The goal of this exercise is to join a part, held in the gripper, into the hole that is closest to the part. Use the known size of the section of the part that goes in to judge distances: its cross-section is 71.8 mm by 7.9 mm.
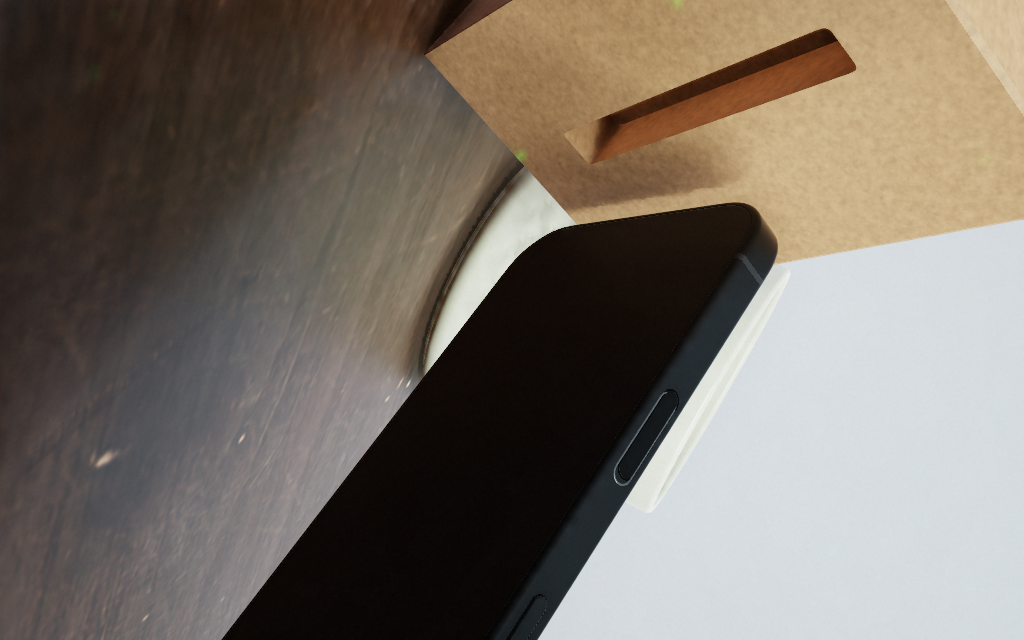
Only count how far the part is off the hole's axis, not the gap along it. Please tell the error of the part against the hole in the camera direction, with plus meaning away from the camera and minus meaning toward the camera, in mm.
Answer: +27.2 mm

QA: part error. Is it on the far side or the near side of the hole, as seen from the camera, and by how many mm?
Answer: Far side, 27.2 mm

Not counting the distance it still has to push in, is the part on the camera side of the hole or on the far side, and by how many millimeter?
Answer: On the far side, 27.2 mm.

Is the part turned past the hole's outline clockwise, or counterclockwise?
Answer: clockwise
